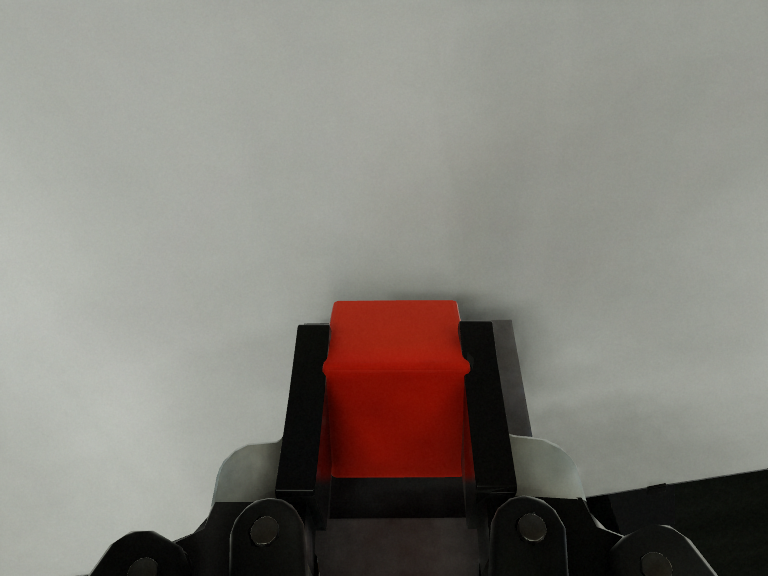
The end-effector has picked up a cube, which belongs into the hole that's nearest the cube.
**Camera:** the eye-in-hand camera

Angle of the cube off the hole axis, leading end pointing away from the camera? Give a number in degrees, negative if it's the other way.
-23
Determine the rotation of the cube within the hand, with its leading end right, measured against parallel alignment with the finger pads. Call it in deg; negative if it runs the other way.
0
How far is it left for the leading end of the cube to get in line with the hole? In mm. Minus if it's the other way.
0
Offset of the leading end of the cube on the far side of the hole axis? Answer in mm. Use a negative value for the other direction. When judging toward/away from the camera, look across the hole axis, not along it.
-1
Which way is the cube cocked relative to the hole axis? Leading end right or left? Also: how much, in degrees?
1 degree left
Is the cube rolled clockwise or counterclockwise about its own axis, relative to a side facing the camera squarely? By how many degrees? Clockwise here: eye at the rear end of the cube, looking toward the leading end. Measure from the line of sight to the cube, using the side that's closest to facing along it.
0 degrees
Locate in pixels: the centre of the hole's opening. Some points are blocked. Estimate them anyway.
[396, 446]
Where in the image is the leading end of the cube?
[397, 435]
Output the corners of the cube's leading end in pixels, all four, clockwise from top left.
[339, 399], [453, 398], [466, 480], [328, 480]
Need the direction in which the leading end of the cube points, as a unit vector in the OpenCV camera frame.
[0.02, 0.90, 0.43]
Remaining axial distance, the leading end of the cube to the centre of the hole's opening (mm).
7 mm
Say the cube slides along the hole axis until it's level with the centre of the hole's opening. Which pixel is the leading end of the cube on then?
[397, 449]
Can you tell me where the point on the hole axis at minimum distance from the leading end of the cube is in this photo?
[395, 433]
